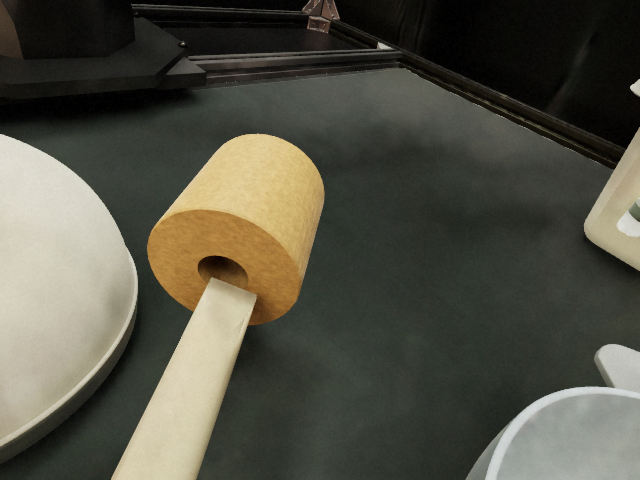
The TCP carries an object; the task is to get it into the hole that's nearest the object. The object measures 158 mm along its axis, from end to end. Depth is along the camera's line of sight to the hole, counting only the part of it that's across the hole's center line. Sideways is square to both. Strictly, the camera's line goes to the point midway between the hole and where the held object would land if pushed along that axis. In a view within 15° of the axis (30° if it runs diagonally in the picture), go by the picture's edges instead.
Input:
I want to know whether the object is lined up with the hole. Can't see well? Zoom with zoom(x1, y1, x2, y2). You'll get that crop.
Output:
zoom(40, 170, 350, 480)
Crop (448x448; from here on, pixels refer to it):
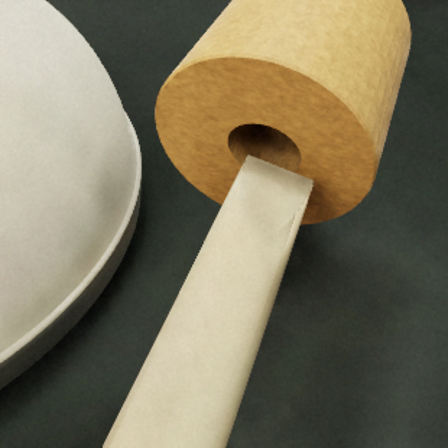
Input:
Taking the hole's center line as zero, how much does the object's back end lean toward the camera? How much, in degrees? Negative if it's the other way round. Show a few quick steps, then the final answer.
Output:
If it were straight, the object would be seen about 50° from end-on
It's seen about 36° from end-on
Its back end leans 50 - 36 = 14° toward the camera, so its leading end points away from the camera
=> 14
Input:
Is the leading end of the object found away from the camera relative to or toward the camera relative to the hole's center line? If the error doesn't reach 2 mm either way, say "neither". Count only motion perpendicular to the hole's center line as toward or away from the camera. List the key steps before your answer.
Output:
Leading end at (279, 172), hole at (264, 150)
Gap along the axis ≈ 1.1 mm
Pushed straight in, it lands at (281, 168)
Its miss has a component of 9.1 px away from the camera
Scale that way ≈ 3.58 px/mm
Offset = 9.1 / 3.58 = 2.5 mm
=> away
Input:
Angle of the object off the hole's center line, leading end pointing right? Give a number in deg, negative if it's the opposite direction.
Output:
-1
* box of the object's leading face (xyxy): [242, 152, 315, 192]
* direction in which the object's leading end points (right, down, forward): [0.03, -0.43, 0.90]
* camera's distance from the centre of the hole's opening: 10.8 cm
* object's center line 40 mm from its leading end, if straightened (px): (181, 385)
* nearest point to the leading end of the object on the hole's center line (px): (262, 154)
